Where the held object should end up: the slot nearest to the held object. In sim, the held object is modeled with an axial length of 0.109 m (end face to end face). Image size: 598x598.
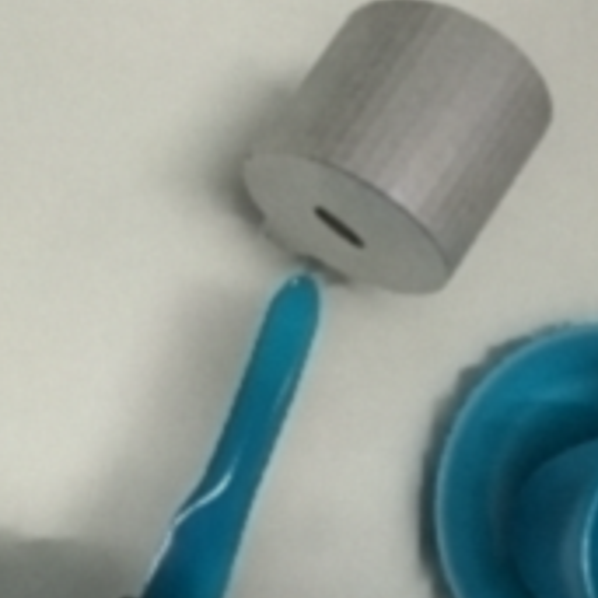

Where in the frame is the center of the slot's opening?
[339, 227]
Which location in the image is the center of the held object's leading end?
[307, 277]
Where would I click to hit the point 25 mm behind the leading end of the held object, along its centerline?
[267, 383]
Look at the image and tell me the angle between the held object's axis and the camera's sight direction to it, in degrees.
72.7 degrees
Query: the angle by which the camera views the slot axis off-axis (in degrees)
68.3 degrees
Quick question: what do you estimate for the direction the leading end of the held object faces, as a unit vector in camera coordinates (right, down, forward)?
[0.38, -0.91, 0.18]
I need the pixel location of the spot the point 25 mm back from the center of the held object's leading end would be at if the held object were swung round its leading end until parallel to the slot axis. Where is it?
[243, 370]
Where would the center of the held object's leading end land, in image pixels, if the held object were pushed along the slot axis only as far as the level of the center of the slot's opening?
[344, 223]
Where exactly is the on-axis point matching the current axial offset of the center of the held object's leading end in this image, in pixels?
[302, 281]
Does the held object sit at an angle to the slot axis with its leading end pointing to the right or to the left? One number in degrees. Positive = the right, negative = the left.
-13.1
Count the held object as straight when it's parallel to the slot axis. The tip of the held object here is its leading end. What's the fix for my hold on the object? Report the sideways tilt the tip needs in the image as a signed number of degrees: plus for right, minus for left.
13.1°
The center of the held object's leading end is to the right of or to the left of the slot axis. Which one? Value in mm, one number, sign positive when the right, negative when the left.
0.4
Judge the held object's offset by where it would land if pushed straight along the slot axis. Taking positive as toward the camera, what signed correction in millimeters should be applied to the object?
-3.8 mm
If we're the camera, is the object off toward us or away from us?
toward us
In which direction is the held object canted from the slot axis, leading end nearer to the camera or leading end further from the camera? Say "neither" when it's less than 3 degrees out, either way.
neither
